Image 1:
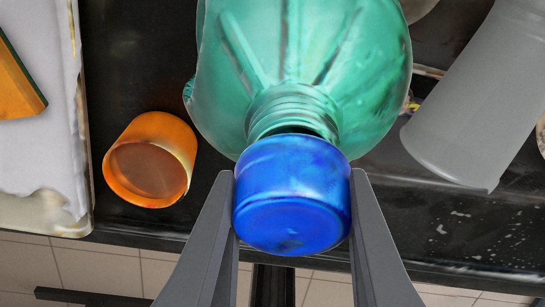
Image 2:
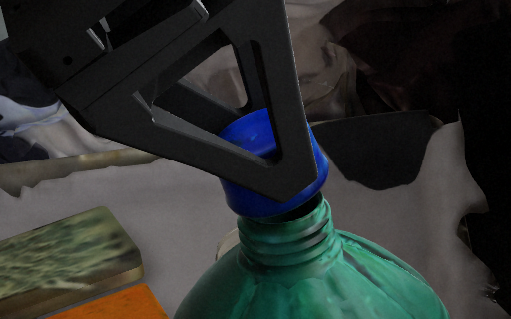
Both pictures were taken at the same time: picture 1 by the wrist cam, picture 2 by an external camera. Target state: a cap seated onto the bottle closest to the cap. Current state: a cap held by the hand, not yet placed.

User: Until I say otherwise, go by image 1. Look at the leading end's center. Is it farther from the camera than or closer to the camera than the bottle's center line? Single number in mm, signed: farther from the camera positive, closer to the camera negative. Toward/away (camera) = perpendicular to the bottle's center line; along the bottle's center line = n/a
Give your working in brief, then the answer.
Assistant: Image 1: leading end at (292, 172), bottle at (293, 160)
Image 2: leading end at (278, 185), bottle at (281, 202)
Let g be the gap along the axis, d the offset away from image 1's camera, and s the offset to the right in image 1
s ≈ -0.4 mm
In image 1 it looks 3.6 mm out along the axis: 0.6 g + 0.8 d = 3.6
In image 2 it looks 5.3 mm out along the axis: 0.86 g - 0.07 d - 0.51 s = 5.3
Solving: g = 5.9 mm, d = 0.1 mm
Final answer: 0.1
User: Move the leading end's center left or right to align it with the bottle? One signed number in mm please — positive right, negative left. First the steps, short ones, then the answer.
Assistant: Leading end at (292, 172), bottle at (293, 160)
Gap along the axis ≈ 6.0 mm
Pushed straight on, it lands at (292, 160)
Its miss has a component of 1.1 px left
Scale that way ≈ 3.17 px/mm
Offset = 1.1 / 3.17 = 0.3 mm
Final answer: 0.3
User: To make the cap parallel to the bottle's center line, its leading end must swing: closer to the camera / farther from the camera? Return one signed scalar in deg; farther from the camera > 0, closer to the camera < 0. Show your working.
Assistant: If it were straight, the cap would be seen about 39° from end-on
It's seen about 51° from end-on
Its back end leans 51 - 39 = 12° farther from the camera, so its leading end points closer to the camera
Final answer: 12
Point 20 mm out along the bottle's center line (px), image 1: (293, 204)
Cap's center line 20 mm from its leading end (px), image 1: (291, 230)
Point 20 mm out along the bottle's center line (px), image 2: (272, 148)
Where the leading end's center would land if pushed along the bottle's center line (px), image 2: (281, 201)
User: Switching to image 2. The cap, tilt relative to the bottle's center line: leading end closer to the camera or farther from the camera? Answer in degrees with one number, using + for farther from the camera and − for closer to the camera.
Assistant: 1
